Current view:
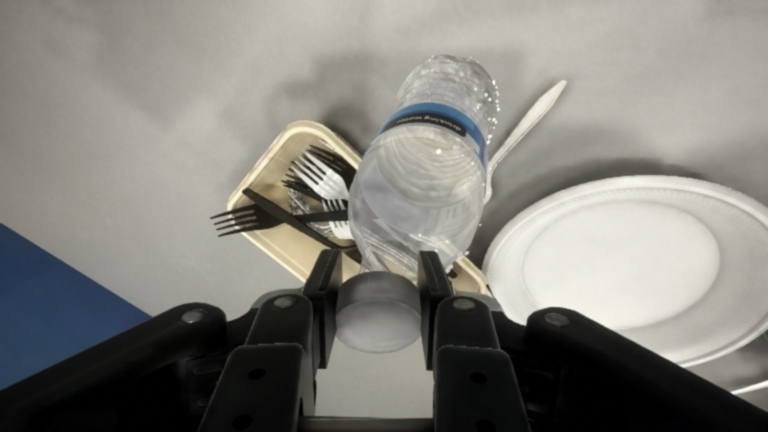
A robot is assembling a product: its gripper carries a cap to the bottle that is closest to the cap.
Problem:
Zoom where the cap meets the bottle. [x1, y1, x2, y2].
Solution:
[300, 200, 460, 360]
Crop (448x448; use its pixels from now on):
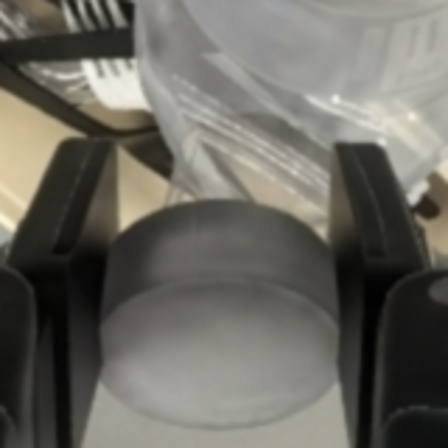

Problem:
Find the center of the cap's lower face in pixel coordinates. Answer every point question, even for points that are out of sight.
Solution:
(219, 278)

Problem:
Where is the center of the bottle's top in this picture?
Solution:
(246, 233)

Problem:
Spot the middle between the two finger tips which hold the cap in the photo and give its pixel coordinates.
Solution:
(221, 213)

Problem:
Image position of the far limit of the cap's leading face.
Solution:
(196, 350)

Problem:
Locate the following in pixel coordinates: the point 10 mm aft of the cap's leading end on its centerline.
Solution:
(218, 347)

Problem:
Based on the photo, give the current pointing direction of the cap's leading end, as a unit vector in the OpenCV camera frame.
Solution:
[-0.01, -0.62, 0.79]

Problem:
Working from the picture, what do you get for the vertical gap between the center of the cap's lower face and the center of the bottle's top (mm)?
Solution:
6.5 mm

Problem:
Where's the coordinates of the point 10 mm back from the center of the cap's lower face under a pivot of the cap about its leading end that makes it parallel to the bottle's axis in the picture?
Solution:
(196, 343)

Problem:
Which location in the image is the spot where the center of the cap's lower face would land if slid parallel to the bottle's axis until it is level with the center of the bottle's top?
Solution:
(232, 239)

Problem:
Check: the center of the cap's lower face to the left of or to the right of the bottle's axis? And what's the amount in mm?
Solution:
left, 1.5 mm

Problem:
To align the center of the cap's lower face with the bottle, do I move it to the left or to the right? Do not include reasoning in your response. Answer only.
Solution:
right

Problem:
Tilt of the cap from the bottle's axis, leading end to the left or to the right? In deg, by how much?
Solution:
left, 15°

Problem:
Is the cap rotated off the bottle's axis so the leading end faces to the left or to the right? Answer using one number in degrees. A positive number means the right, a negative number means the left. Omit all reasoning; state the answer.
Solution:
-15

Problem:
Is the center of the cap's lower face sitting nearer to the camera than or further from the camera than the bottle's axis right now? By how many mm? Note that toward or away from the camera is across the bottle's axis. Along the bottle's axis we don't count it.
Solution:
further, 2.1 mm

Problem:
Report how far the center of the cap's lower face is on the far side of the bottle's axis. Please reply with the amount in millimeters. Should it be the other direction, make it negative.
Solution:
2.1
